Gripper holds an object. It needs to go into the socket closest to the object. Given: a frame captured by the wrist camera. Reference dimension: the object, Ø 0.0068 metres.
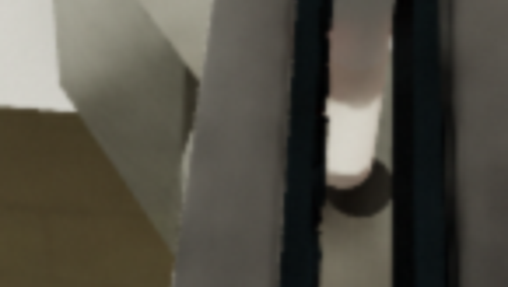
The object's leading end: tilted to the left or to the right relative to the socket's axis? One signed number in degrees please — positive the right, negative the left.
3
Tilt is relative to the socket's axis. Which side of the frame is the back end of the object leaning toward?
Left
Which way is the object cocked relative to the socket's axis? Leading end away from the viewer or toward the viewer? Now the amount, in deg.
Away, 4 deg
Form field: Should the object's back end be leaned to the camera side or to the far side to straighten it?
The back end should be leaned 4° to the far side.
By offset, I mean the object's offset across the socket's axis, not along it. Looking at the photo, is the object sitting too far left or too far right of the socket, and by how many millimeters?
Too far left, 2 mm
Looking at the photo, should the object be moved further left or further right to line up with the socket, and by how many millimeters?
Further right, 2 mm
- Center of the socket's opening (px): [357, 184]
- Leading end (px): [342, 163]
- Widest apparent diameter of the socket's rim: 73 px
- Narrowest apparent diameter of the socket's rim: 64 px
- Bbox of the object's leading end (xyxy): [313, 137, 371, 189]
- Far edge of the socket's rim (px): [365, 153]
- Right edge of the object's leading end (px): [371, 169]
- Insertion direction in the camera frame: [-0.13, 0.66, 0.74]
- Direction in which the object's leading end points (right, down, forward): [-0.06, 0.62, 0.78]
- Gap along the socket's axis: 3 mm
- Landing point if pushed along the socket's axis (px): [339, 178]
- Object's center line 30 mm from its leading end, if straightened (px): [379, 8]
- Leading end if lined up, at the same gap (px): [361, 169]
